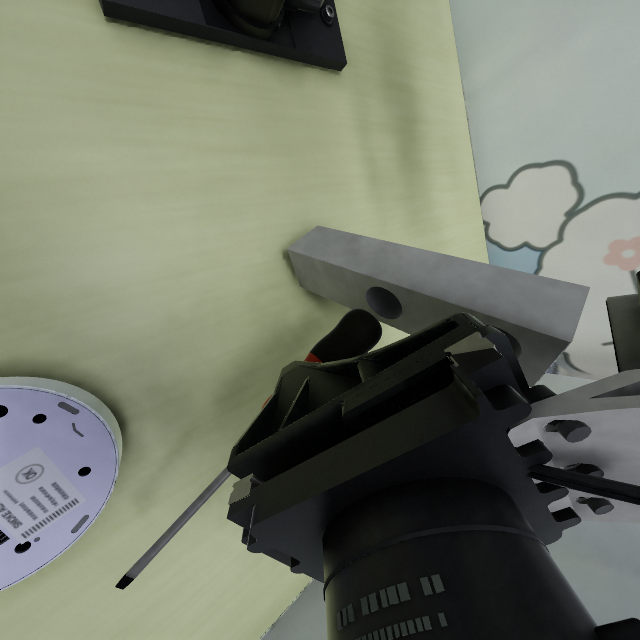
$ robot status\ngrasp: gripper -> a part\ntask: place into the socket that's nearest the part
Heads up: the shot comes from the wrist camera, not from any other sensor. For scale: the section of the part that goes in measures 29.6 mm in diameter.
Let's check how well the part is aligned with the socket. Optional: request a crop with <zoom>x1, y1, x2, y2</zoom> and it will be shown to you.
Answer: <zoom>310, 280, 440, 410</zoom>
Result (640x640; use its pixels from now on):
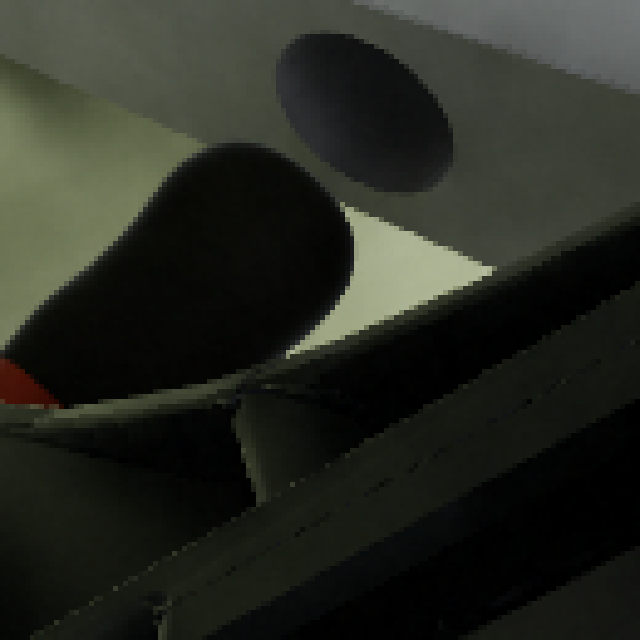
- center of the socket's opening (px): (360, 116)
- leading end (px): (300, 187)
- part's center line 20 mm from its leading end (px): (208, 286)
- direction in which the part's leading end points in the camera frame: [0.69, -0.69, 0.23]
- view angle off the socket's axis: 53.2 degrees
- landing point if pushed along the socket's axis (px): (361, 117)
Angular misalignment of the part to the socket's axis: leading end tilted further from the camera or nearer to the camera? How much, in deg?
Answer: 11.3 degrees nearer
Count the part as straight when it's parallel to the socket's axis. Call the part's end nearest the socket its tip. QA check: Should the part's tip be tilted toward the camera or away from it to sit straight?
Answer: The tip should be tilted 11.3° away from the camera.
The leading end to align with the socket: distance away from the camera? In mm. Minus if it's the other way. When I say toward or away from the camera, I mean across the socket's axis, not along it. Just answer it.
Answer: 0
